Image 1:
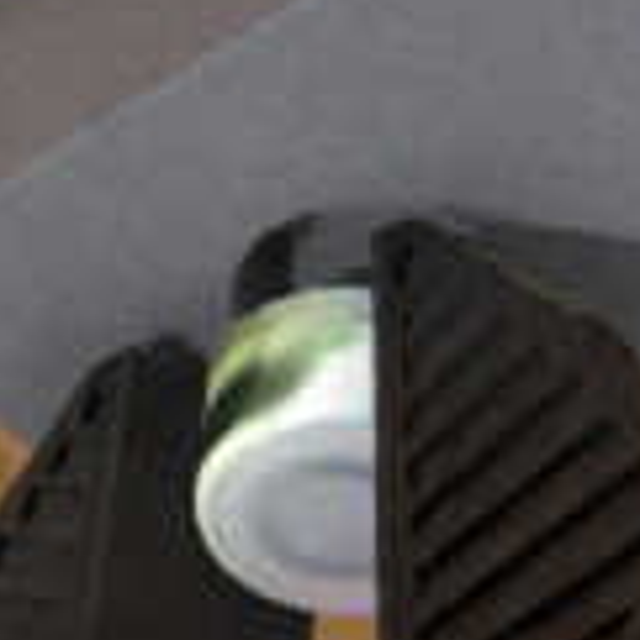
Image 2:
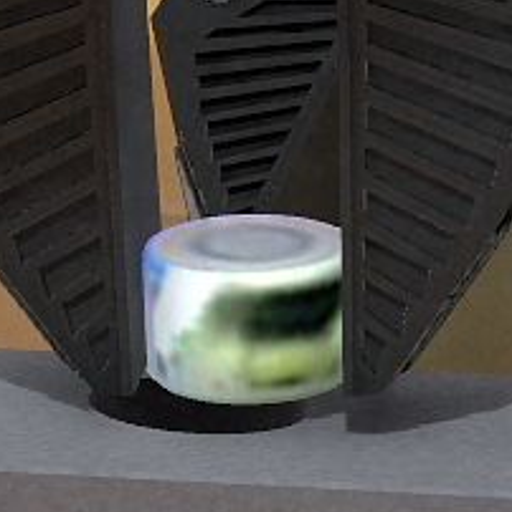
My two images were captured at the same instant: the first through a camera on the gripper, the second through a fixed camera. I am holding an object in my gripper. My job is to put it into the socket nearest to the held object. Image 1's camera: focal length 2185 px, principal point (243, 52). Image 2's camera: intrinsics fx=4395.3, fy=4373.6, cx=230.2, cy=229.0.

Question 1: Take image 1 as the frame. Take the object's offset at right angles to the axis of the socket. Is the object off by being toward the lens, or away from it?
Away from the lens, 6.4 mm.
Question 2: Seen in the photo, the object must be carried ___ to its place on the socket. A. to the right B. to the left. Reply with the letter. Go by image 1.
A
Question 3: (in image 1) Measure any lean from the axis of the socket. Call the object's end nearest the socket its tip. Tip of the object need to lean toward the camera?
Yes
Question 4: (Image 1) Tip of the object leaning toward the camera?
No
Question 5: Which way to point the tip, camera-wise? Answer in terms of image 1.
Toward the camera.
